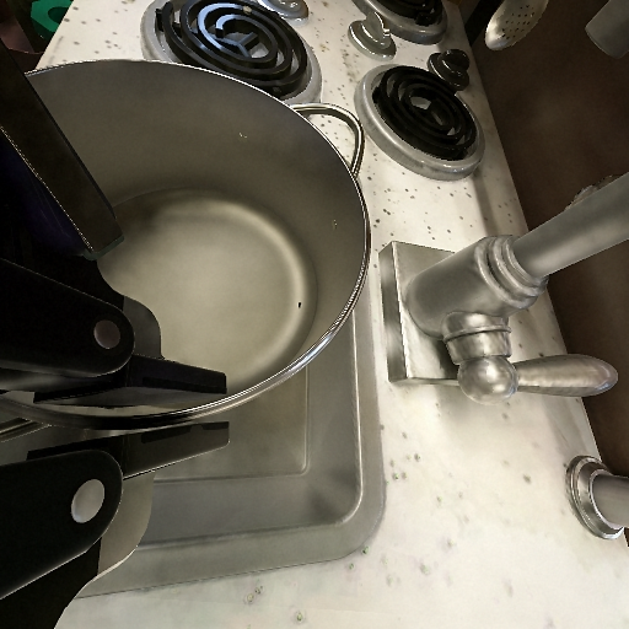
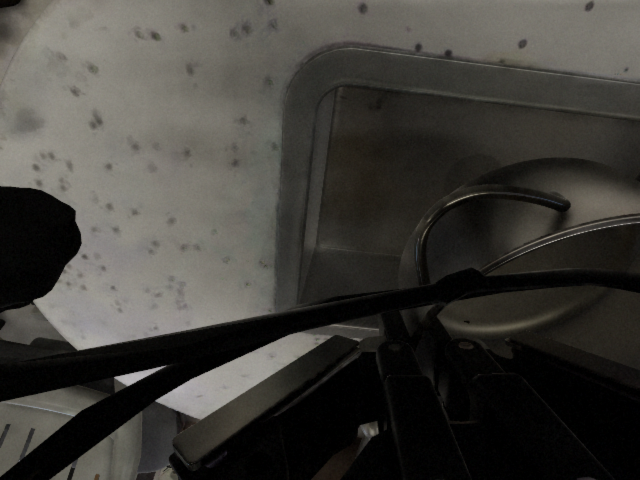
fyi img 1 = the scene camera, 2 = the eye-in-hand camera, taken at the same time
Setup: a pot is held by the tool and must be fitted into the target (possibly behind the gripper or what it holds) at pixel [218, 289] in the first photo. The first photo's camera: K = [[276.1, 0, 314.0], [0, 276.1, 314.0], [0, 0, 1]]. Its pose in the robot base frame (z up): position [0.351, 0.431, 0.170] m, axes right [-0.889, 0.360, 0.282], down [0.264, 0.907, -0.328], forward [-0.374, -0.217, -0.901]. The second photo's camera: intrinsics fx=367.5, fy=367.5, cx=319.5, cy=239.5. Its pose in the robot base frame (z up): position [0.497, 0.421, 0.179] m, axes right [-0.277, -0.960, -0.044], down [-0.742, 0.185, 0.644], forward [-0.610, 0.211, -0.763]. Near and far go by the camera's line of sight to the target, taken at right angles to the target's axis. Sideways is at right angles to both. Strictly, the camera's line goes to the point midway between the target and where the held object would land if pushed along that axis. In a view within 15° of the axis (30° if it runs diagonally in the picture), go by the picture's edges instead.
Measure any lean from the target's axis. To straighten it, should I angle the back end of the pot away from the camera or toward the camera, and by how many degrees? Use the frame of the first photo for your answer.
Toward the camera, 3 degrees
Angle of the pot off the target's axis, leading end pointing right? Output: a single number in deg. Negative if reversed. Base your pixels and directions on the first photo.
4
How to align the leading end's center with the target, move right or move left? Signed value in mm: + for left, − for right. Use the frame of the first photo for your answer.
-8.3
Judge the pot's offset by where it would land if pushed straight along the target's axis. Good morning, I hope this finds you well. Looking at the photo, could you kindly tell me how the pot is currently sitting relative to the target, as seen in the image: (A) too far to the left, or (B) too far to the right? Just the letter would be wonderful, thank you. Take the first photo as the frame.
A
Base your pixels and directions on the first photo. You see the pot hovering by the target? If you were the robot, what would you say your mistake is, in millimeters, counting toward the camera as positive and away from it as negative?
+2.6 mm
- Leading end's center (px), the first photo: (201, 288)
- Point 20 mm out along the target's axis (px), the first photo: (217, 272)
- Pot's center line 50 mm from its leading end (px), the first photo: (178, 221)
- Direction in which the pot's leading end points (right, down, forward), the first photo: [-0.21, 0.37, 0.91]
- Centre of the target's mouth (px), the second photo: (505, 254)
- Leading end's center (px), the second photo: (509, 256)
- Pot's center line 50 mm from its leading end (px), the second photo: (559, 332)
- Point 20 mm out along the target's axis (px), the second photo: (518, 281)
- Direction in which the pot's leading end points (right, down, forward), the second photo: [0.00, -0.59, 0.81]
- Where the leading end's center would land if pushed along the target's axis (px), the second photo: (503, 243)
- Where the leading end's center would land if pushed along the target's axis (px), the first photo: (203, 295)
